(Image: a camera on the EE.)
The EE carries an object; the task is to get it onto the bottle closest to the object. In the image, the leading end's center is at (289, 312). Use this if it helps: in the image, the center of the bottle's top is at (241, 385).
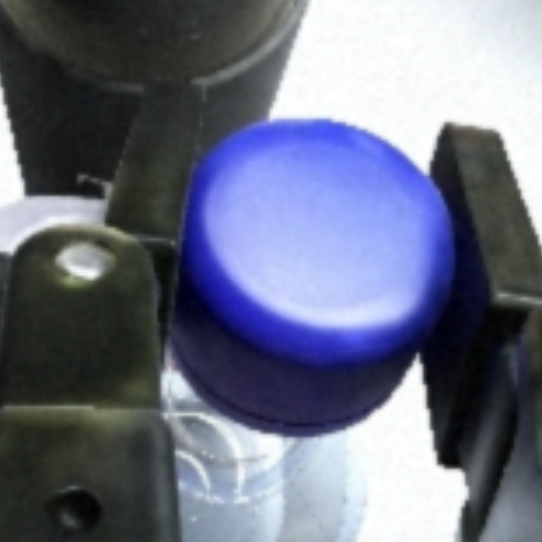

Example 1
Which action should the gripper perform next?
Swing the object's back end 12° toward the bottom of the picture, pivoting on its leading end. Shift the object 1.4 mm to the left and 2.4 mm toward the bottom of the picture. Then slide it straight on.
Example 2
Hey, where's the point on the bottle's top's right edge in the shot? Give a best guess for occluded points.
(323, 387)
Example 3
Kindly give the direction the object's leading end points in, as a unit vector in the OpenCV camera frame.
[-0.11, 0.55, 0.83]
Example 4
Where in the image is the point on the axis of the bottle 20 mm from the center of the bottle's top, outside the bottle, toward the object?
(258, 361)
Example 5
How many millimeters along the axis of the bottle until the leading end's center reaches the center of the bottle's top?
Unclear when looking along the axis: about 25 to 43 mm. A side view would settle it.
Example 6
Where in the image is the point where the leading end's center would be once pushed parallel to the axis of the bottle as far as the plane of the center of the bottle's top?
(251, 370)
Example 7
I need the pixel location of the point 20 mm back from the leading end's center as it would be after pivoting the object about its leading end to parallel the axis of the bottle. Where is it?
(319, 268)
